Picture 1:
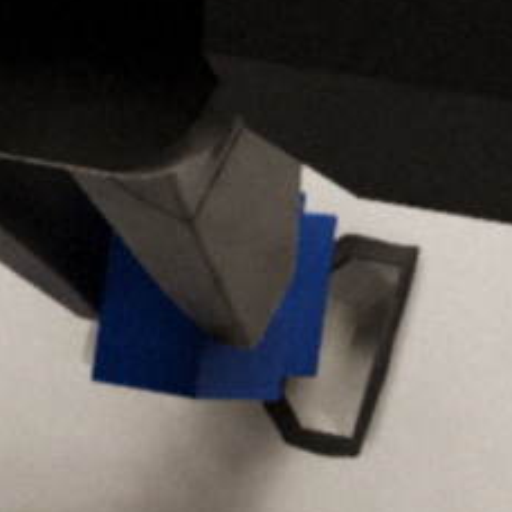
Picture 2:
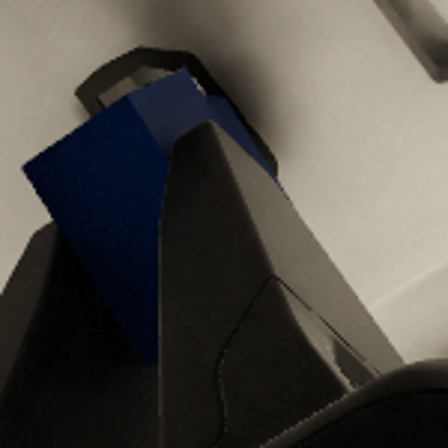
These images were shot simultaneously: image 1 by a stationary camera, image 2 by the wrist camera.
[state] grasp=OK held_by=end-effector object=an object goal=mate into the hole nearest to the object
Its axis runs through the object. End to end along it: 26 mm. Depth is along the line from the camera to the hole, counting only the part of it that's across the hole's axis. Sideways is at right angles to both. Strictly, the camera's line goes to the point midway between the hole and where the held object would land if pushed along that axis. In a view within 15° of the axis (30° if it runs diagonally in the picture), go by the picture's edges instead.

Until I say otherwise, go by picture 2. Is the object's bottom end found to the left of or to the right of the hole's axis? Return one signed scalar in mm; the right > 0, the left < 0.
4.9
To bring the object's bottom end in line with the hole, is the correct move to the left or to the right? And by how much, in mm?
left, 4.9 mm
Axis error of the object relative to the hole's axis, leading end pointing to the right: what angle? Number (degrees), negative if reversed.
13
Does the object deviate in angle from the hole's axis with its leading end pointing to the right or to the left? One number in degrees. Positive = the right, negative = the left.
13
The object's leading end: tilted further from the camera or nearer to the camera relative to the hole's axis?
further
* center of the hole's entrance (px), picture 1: x=335, y=343
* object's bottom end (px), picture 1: x=293, y=290
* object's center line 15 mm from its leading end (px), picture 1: x=214, y=286
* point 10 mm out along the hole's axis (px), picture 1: x=288, y=314
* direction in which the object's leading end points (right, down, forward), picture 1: [0.52, 0.06, 0.85]
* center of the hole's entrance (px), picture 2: x=186, y=143
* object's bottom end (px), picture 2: x=227, y=172
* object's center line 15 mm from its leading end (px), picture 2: x=176, y=205
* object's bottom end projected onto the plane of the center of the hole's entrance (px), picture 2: x=234, y=152
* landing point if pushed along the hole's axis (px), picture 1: x=315, y=304
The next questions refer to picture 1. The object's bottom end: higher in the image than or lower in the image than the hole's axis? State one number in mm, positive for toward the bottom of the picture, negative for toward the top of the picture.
-2.3
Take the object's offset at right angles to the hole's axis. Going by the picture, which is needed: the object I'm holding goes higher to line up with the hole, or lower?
lower
